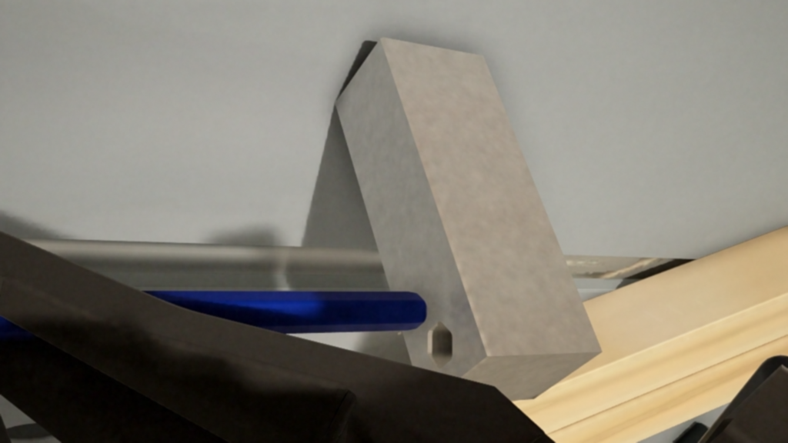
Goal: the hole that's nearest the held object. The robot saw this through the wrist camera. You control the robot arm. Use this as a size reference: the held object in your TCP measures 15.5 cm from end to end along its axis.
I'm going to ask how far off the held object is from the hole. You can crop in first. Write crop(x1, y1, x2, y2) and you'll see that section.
crop(270, 193, 520, 443)
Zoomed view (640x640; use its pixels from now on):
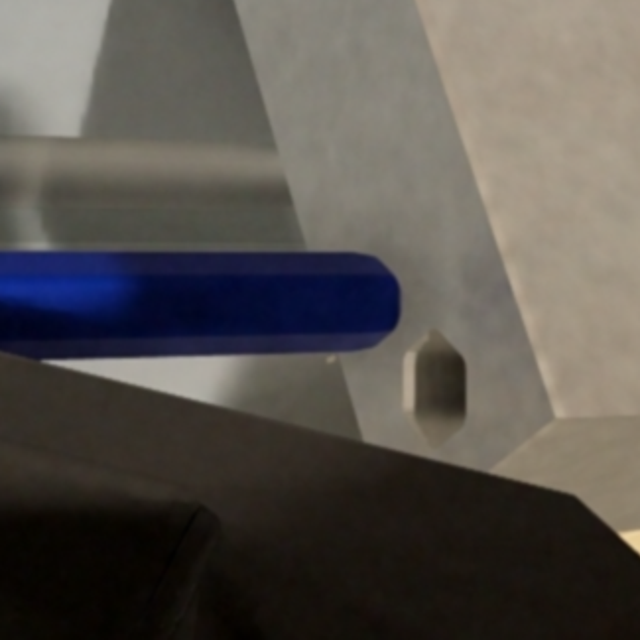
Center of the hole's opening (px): (434, 388)
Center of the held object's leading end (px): (386, 301)
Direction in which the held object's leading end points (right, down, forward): [0.82, 0.05, 0.57]
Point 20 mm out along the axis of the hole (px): (180, 396)
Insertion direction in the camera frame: [0.84, 0.05, 0.55]
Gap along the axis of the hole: 5 mm
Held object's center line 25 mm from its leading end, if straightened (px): (52, 303)
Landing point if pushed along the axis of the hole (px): (446, 301)

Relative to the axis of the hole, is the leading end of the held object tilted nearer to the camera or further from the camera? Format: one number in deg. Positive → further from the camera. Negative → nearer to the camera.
2

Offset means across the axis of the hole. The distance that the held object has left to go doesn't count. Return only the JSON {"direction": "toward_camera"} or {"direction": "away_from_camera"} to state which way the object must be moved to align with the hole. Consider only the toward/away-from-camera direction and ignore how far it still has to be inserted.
{"direction": "away_from_camera"}

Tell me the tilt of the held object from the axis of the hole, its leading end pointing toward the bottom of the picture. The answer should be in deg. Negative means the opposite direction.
0

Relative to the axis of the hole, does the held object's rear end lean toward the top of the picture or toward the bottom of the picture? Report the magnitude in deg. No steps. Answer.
0°
